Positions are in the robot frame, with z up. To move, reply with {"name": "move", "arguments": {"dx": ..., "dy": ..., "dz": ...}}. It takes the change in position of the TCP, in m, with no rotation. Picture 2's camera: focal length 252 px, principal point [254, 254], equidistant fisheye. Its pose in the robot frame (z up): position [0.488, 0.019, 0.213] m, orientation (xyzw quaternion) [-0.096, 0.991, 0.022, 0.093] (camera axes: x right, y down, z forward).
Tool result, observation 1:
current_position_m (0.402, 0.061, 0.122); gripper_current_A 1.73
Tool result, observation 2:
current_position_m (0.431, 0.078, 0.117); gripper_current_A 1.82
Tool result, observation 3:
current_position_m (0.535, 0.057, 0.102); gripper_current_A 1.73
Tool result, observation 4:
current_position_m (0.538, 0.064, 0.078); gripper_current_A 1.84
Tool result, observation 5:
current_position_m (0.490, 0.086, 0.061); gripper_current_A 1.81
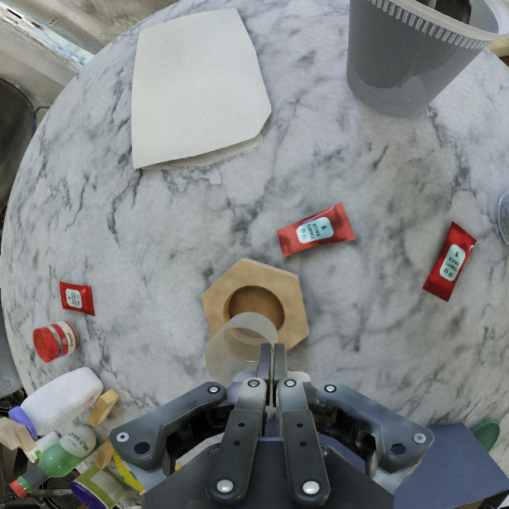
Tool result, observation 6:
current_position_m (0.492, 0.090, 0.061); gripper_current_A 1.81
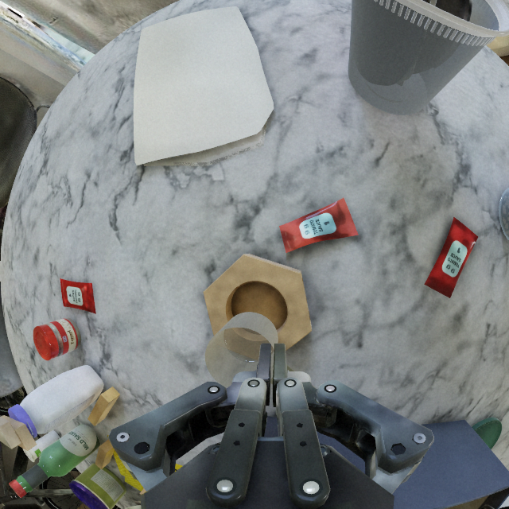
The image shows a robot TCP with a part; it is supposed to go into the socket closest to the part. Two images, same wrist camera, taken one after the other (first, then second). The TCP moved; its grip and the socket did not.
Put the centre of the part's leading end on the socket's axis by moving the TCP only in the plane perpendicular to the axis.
{"name": "move", "arguments": {"dx": 0.000, "dy": -0.021, "dz": 0.000}}
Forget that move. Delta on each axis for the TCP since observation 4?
(-0.046, 0.026, -0.017)
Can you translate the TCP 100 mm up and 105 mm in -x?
{"name": "move", "arguments": {"dx": -0.105, "dy": 0.000, "dz": 0.100}}
